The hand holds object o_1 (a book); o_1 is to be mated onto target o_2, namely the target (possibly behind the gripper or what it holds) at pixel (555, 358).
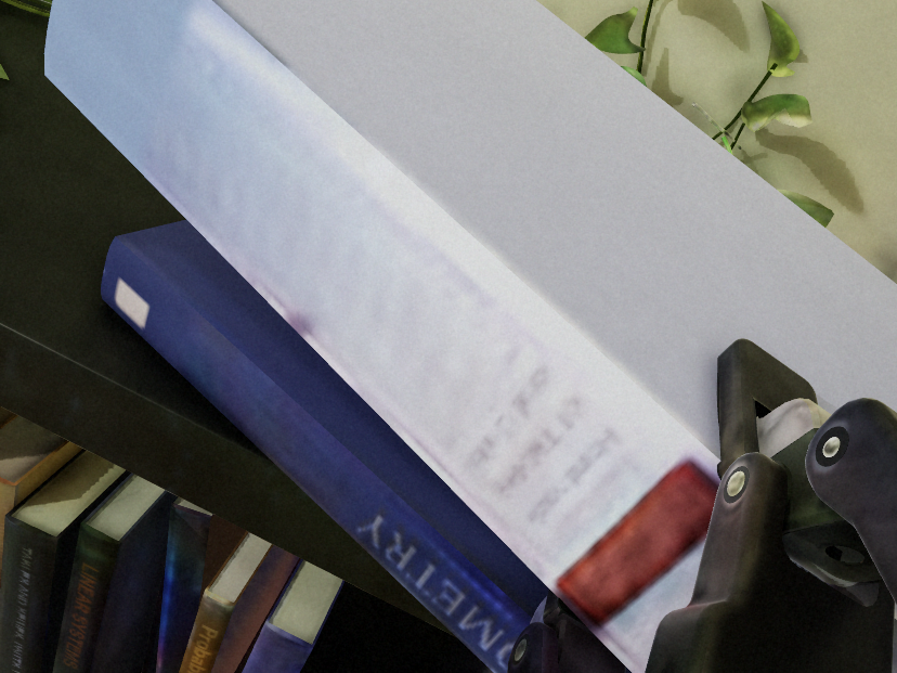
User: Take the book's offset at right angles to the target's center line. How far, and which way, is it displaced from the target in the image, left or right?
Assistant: 20.5 mm left

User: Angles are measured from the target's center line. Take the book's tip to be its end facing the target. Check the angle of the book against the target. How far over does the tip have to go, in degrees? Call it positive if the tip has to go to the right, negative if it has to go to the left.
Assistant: +4.8°

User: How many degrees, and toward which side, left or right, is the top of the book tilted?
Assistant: 4.8 degrees, right

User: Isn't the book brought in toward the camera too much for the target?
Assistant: Yes
